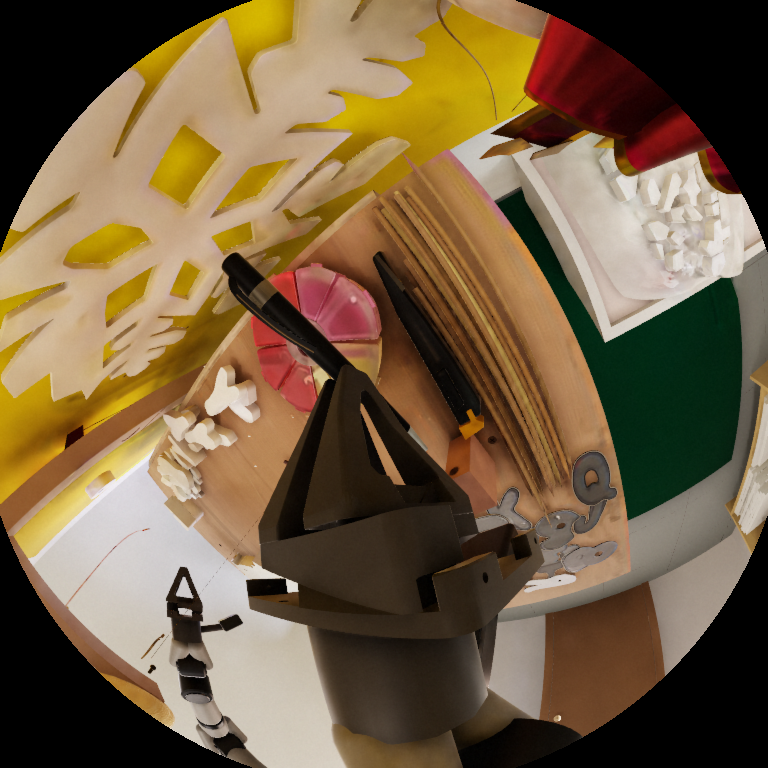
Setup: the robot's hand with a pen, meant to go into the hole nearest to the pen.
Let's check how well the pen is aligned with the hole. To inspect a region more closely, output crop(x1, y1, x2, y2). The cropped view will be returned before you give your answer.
crop(380, 400, 480, 500)
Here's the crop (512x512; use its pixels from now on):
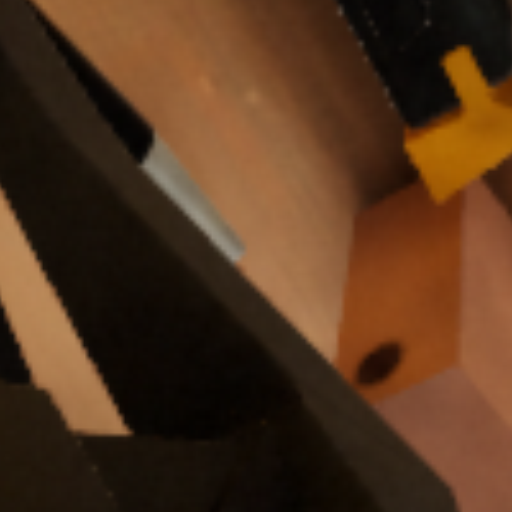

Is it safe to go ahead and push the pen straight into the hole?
Not yet. Swing the pen's rear end 5° right and 11° to the far side, pivoting on its leading end. Shift the pen 4.2 mm right and 2.6 mm to the far side. Then slide it straight in.
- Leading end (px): [239, 258]
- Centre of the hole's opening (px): [378, 364]
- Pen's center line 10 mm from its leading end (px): [185, 208]
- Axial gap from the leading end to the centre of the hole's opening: 24.5 mm
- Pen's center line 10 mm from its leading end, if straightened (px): [186, 196]
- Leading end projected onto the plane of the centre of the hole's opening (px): [359, 395]
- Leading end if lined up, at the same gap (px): [261, 227]
